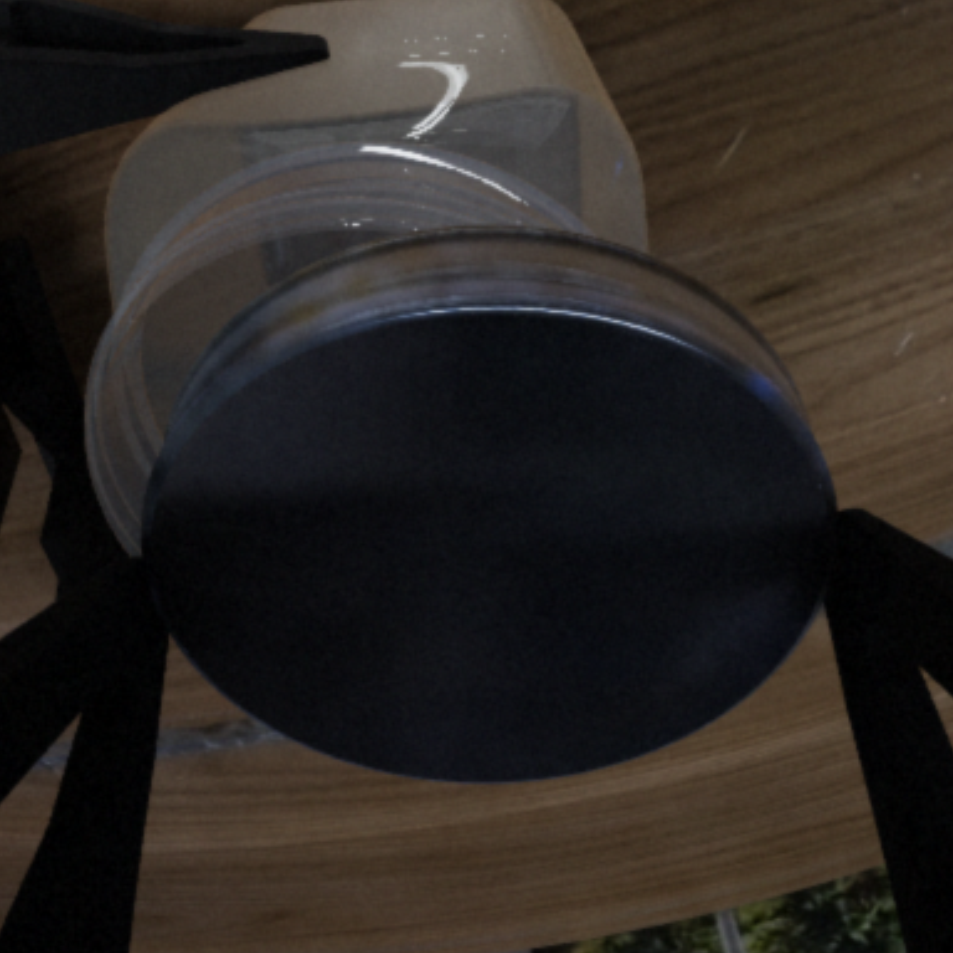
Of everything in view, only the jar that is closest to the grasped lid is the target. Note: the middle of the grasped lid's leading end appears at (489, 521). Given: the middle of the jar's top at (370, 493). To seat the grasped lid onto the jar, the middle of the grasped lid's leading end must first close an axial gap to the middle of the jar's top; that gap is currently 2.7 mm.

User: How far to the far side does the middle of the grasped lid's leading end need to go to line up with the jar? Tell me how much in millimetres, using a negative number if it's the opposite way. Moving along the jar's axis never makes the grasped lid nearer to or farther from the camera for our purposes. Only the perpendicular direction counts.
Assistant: -1.9

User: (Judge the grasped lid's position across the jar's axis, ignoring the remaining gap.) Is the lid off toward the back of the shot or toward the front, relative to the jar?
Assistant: Toward the back

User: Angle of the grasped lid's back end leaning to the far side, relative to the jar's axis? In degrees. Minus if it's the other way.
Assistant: 1

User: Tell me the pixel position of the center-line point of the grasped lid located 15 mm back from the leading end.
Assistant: (492, 607)

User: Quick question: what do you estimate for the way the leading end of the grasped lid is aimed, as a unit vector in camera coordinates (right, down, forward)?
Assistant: [-0.06, -0.47, 0.88]

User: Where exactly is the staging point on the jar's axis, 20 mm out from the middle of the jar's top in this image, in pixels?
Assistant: (359, 604)

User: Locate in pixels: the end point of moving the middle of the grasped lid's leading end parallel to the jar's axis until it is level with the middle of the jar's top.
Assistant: (488, 508)

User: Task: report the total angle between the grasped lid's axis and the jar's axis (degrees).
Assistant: 1 degree
